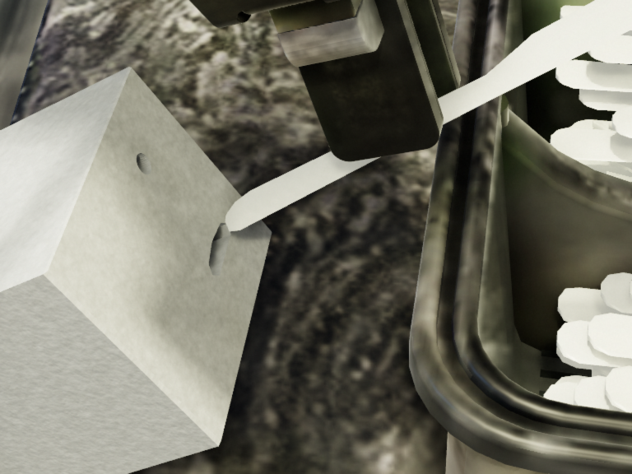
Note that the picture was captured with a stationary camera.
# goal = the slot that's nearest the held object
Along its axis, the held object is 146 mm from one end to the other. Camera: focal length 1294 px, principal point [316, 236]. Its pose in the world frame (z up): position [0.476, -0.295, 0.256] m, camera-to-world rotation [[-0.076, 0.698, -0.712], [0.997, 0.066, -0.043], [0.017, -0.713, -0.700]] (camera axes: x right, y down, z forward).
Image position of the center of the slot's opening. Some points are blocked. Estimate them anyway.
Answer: [218, 247]

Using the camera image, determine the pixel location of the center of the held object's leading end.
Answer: [227, 219]

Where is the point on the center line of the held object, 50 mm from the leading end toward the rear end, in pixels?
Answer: [411, 122]

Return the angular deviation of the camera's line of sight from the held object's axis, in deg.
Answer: 58°

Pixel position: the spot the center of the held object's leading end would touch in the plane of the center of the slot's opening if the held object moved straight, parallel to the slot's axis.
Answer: [226, 219]

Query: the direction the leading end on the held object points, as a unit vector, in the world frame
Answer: [-0.02, -0.78, -0.63]

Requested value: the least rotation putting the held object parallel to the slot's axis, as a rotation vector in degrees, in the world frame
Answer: [-5, 1, -1]

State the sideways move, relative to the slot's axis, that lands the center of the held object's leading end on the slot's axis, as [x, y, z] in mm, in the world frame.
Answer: [8.8, -0.5, -0.1]

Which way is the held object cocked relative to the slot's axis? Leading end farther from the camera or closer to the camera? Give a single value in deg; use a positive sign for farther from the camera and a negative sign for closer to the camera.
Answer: 1

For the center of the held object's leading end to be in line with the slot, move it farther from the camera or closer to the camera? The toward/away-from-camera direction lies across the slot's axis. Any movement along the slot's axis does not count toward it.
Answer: Closer

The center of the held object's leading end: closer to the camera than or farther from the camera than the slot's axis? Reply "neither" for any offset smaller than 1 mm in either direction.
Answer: Farther

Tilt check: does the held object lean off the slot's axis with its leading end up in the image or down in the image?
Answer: Down
